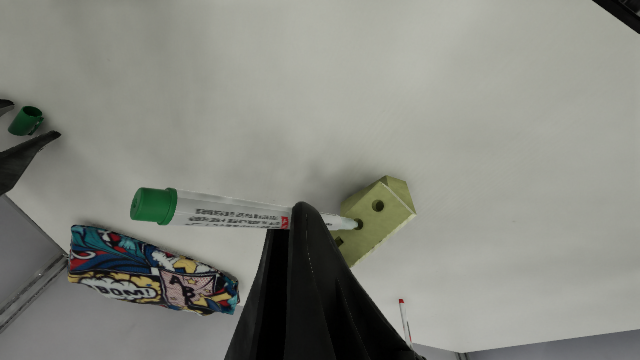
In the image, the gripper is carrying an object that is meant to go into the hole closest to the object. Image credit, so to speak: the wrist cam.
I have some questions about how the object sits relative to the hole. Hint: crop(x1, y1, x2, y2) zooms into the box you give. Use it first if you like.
crop(300, 180, 400, 280)
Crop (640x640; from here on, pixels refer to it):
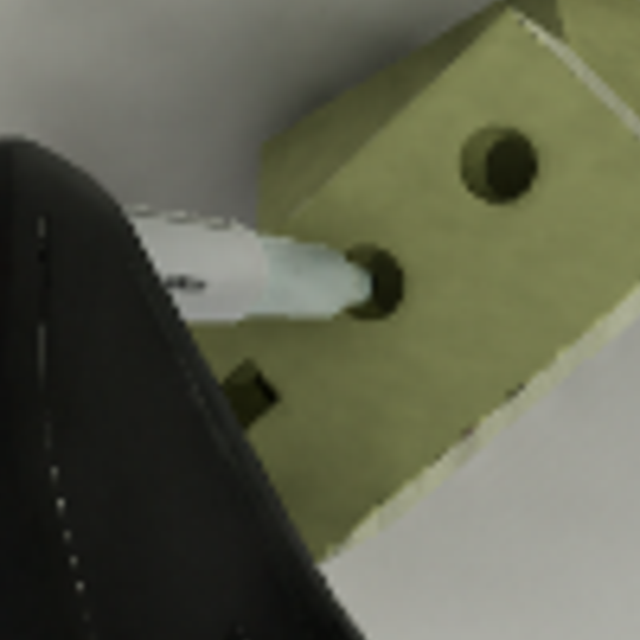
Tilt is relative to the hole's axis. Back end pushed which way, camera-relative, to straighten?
Toward the camera.
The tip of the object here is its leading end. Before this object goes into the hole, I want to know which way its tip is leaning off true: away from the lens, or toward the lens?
Toward the lens
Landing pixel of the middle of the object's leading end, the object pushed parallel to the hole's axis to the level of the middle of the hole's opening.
(371, 285)
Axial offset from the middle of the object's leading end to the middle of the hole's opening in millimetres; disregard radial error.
1 mm
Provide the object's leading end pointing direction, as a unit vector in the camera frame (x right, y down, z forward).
[0.59, 0.22, 0.78]
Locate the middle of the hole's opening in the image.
(367, 282)
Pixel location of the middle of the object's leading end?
(369, 285)
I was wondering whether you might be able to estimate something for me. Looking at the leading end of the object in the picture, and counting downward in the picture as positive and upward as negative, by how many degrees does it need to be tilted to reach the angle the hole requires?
-4°
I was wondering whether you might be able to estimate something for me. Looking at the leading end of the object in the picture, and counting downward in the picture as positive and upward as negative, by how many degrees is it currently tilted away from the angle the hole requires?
+4°
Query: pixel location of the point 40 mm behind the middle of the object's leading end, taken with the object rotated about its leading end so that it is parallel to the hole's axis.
(229, 296)
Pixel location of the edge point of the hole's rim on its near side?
(404, 280)
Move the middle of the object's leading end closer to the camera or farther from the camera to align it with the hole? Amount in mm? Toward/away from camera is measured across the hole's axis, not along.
0 mm
